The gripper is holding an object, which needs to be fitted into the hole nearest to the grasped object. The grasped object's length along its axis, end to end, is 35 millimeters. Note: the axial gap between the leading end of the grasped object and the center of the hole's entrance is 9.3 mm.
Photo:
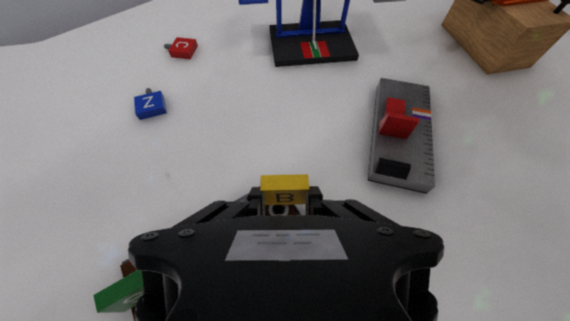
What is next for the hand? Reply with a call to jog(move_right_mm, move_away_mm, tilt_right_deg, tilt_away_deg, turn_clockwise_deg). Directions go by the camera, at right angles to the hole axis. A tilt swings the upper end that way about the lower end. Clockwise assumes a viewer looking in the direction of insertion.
jog(-4.4, -0.3, 1, 2, 0)
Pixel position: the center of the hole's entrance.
(278, 209)
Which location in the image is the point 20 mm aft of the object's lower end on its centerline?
(284, 192)
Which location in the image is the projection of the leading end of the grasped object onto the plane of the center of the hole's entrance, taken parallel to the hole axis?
(285, 208)
